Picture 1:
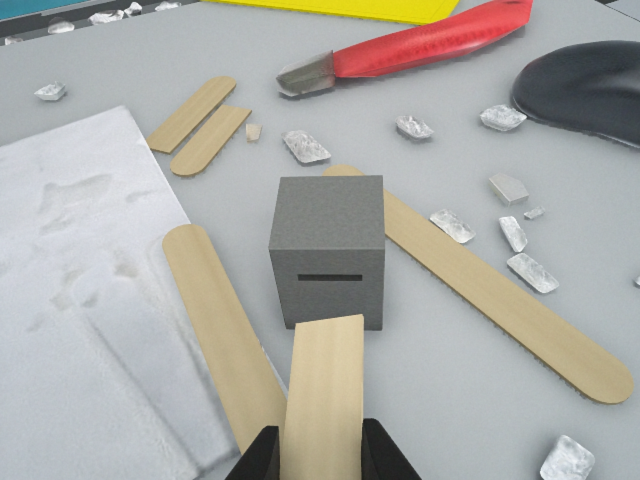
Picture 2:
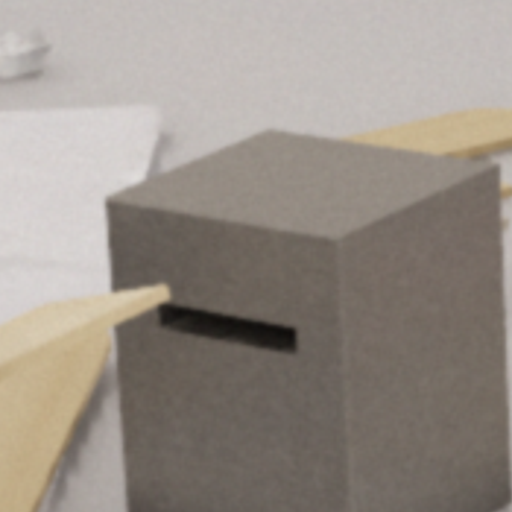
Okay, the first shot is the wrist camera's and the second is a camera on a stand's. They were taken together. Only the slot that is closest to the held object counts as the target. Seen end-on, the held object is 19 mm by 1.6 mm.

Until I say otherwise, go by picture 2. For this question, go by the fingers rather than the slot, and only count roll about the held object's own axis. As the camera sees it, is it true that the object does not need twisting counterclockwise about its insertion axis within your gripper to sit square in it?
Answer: Yes

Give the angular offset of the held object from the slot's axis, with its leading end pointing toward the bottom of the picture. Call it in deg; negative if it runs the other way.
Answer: -1.2

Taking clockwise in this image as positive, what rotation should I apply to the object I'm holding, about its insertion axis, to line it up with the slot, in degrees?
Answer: +15.7°

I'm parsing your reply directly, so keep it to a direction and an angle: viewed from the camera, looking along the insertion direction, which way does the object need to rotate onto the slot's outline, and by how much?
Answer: clockwise 15.7°

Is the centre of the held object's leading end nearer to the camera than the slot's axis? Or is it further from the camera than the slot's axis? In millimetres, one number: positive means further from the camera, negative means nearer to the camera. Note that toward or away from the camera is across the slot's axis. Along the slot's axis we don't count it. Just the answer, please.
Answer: -6.3

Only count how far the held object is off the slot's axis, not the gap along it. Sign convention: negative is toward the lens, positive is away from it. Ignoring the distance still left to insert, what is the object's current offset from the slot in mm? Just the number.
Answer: -6.3

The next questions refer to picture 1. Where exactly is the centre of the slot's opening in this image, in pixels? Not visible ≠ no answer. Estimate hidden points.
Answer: (329, 277)

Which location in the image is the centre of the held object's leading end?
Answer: (329, 320)

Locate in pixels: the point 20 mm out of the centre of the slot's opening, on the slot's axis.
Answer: (326, 331)

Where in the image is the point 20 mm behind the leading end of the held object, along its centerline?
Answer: (325, 389)

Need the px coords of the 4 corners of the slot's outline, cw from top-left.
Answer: (297, 274), (362, 274), (362, 281), (298, 280)

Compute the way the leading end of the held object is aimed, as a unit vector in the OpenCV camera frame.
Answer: [0.06, -0.75, 0.66]

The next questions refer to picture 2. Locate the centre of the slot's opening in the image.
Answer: (226, 328)

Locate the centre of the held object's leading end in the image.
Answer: (107, 300)

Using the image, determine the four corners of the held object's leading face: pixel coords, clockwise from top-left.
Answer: (45, 303), (166, 284), (170, 298), (49, 316)

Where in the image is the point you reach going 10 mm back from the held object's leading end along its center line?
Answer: (50, 328)

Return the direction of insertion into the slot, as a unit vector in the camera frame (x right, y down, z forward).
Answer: [0.62, -0.27, 0.74]

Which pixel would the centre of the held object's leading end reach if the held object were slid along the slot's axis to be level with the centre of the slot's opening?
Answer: (232, 244)

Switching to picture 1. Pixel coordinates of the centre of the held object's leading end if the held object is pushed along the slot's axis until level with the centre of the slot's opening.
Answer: (332, 255)

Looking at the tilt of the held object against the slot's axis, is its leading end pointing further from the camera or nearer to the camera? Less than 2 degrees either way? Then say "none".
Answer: none
